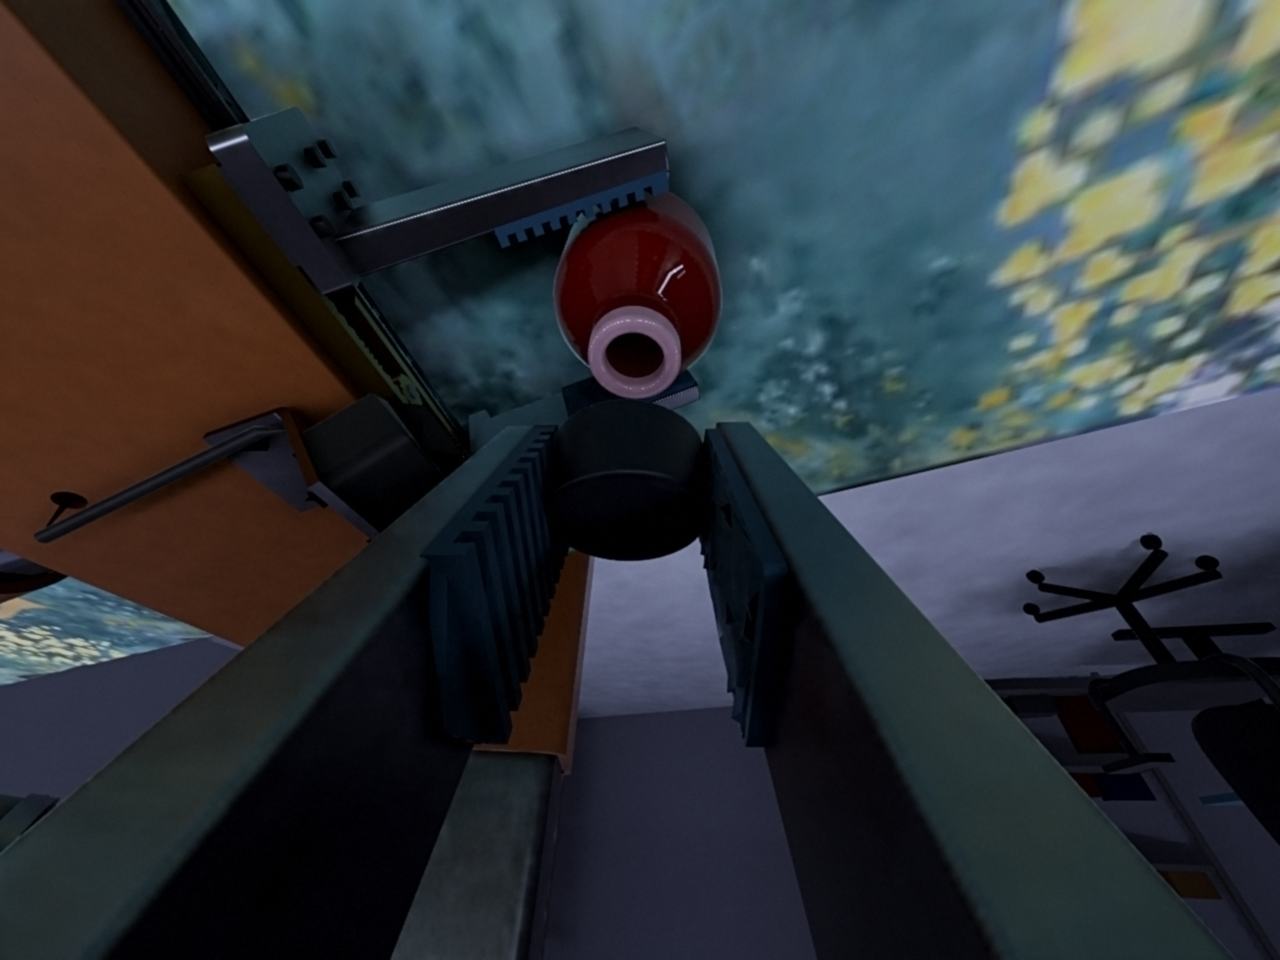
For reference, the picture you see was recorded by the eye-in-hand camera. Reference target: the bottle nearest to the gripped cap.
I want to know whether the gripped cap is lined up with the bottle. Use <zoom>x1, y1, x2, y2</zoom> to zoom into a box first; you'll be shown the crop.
<zoom>470, 210, 830, 570</zoom>
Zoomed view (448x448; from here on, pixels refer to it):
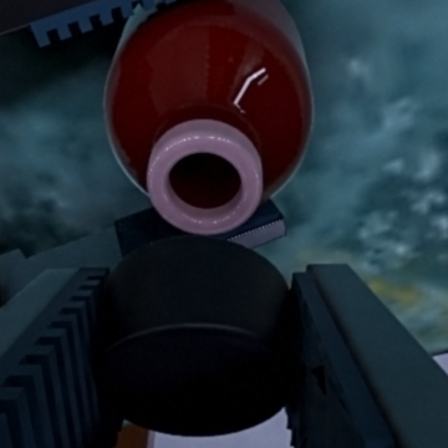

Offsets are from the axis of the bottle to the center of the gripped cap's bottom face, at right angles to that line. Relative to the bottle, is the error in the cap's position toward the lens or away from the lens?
Toward the lens

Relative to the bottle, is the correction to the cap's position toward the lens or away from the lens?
Away from the lens

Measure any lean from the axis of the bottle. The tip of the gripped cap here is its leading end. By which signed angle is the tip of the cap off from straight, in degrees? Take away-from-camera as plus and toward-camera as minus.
-2°

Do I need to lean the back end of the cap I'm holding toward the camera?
Yes.
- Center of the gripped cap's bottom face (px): (197, 306)
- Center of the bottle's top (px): (203, 190)
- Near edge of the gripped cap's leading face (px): (201, 234)
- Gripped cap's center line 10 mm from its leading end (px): (194, 365)
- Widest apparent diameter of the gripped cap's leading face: 189 px
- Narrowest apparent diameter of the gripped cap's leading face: 127 px
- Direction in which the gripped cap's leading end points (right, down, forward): [0.01, -0.78, 0.63]
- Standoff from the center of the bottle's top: 34.3 mm
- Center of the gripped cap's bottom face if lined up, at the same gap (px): (194, 326)
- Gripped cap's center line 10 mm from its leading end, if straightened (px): (193, 363)
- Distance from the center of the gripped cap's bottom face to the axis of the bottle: 4.1 mm
